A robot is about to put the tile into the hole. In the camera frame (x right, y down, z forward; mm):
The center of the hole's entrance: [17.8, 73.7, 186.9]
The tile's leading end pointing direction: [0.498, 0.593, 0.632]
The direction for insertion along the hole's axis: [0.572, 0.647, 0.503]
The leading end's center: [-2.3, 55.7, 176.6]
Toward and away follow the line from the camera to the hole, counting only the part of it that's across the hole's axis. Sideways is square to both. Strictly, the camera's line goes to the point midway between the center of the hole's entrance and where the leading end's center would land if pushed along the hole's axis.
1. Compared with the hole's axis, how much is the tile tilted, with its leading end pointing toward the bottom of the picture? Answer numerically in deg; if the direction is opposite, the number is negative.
-1

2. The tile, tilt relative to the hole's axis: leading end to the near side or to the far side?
far side

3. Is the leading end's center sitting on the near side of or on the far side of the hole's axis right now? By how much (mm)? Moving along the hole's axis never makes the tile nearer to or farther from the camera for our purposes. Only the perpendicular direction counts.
far side, 5.3 mm
